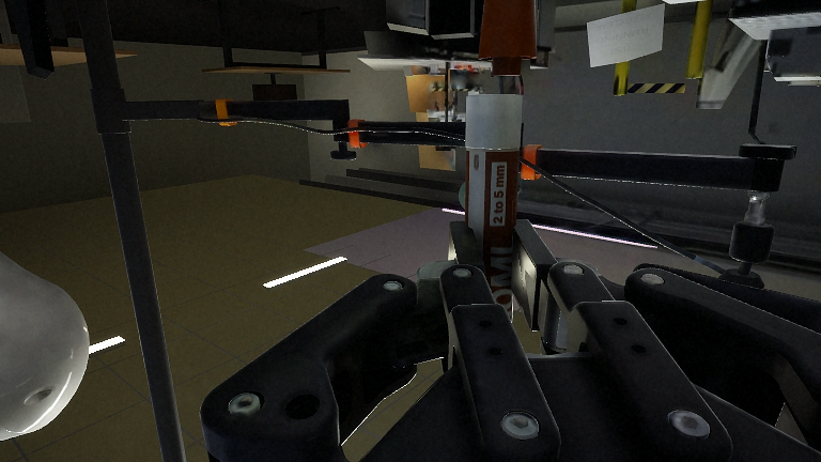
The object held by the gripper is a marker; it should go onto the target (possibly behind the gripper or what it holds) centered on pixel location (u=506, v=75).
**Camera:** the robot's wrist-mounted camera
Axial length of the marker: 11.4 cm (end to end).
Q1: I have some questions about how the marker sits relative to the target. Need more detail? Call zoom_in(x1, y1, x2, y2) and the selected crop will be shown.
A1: zoom_in(400, 20, 570, 190)
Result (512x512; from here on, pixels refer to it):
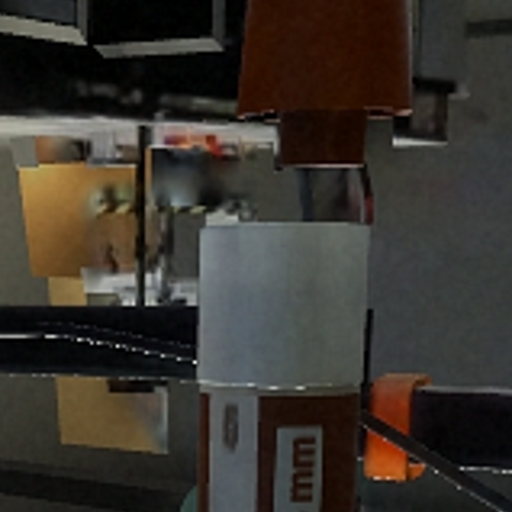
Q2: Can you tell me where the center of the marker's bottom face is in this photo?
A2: (284, 225)
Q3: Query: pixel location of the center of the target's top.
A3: (321, 165)
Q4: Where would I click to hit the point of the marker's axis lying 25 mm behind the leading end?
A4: (277, 459)
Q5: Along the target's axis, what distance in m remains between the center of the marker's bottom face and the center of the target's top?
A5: 0.006 m
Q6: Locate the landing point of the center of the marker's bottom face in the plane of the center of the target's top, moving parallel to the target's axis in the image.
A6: (285, 165)
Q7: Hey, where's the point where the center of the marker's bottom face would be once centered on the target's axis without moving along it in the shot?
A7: (319, 225)
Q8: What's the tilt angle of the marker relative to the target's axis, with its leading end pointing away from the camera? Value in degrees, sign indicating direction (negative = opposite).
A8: 3
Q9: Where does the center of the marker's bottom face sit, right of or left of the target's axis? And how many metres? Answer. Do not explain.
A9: Left, 0.004 m
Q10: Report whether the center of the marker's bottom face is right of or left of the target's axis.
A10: Left
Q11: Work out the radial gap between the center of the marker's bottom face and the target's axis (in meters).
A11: 0.006 m
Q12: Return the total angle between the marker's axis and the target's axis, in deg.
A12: 3°
